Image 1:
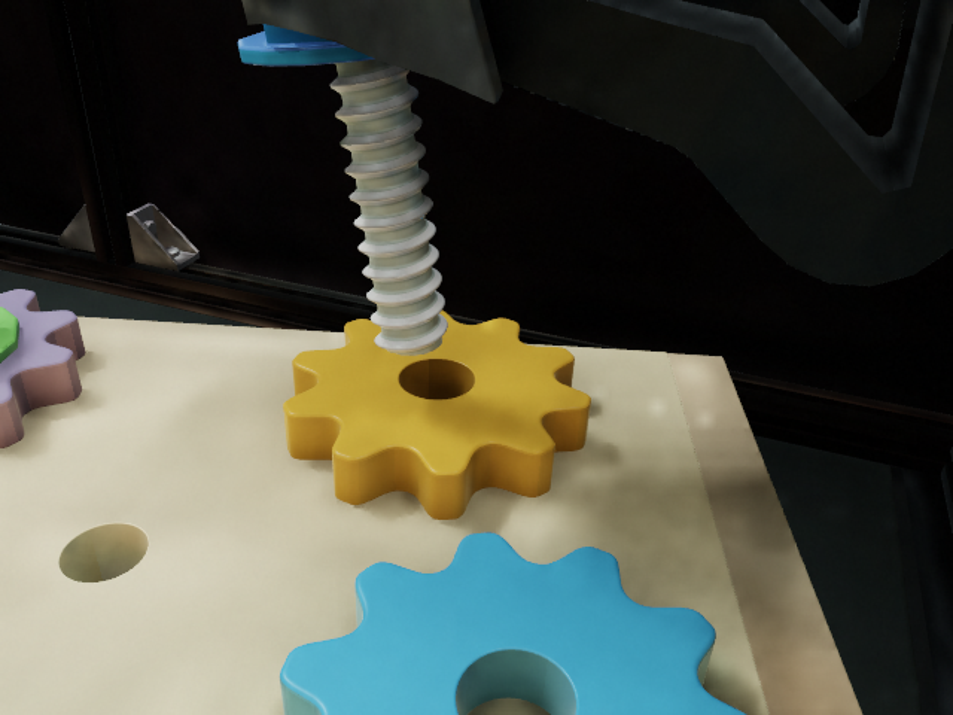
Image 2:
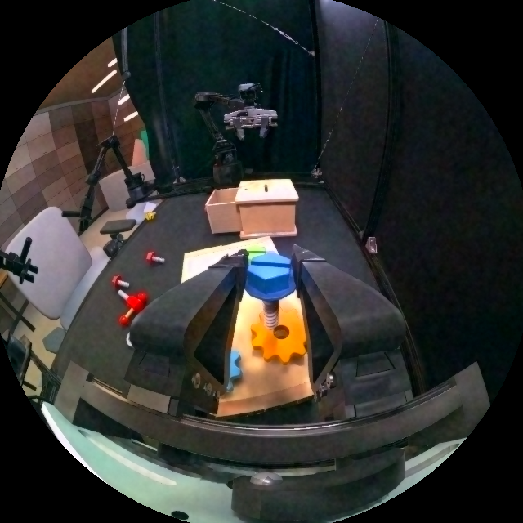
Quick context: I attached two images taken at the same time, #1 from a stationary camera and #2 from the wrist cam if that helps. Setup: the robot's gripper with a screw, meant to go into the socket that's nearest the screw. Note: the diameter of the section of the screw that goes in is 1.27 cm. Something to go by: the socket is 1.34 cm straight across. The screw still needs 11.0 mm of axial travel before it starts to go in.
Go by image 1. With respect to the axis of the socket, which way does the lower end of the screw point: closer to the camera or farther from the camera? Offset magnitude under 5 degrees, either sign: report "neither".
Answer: neither

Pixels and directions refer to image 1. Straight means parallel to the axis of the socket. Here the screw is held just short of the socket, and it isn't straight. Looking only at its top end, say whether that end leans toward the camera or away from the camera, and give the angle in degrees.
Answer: Away from the camera, 3°
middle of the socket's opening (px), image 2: [281, 332]
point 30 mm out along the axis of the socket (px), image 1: [439, 218]
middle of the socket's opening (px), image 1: [437, 378]
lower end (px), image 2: [271, 324]

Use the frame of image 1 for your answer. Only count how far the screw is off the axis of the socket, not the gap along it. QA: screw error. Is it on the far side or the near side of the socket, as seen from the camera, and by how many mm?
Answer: Near side, 7.0 mm

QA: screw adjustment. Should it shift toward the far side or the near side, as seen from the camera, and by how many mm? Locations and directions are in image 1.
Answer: Far side, 7.0 mm
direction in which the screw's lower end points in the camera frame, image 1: [0.10, 0.88, 0.47]
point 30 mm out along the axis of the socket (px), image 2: [282, 314]
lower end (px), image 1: [408, 344]
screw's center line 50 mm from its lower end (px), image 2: [269, 276]
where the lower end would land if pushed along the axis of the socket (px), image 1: [409, 400]

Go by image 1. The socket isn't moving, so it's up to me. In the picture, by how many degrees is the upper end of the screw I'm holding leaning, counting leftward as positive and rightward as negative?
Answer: 8°

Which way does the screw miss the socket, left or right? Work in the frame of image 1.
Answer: left
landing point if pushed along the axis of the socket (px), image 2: [271, 330]

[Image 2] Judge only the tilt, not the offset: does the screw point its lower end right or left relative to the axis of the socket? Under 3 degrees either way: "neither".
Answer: neither
